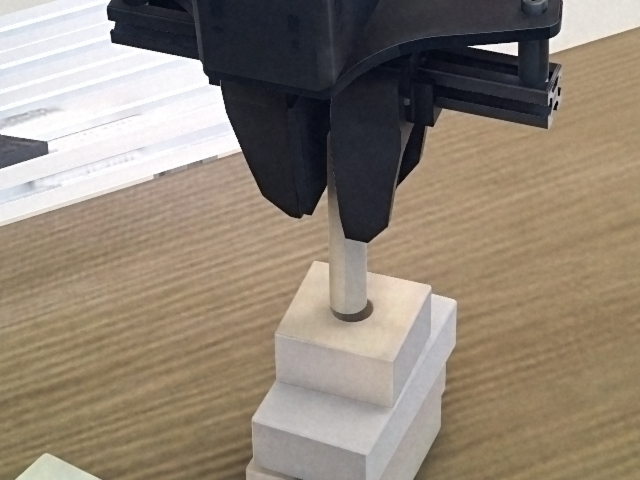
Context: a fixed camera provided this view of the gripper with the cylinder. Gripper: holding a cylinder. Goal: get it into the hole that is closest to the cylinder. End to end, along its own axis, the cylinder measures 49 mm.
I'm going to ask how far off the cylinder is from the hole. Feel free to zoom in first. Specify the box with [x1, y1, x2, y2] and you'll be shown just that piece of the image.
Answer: [290, 240, 410, 360]
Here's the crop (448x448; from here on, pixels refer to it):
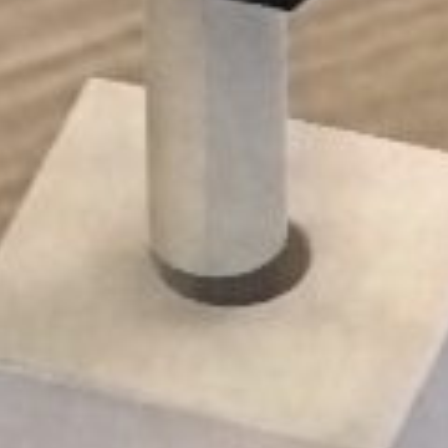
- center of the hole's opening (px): (231, 253)
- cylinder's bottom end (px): (217, 233)
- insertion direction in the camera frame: [0.01, 0.78, 0.62]
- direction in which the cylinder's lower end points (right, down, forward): [0.02, 0.79, 0.62]
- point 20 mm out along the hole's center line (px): (229, 5)

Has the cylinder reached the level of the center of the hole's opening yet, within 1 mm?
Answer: no
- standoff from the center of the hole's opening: 2.8 mm
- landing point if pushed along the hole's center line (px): (217, 267)
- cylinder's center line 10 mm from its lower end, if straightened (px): (216, 109)

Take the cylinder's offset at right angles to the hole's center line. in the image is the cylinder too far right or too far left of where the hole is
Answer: too far left

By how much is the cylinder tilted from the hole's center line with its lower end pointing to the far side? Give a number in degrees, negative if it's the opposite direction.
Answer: -0.1

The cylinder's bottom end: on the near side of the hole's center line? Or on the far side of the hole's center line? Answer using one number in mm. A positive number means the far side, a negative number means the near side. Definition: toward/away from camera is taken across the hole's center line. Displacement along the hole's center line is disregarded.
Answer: -1.4

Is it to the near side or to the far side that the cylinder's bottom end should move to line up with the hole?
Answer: far side
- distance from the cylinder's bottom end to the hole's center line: 1.6 mm
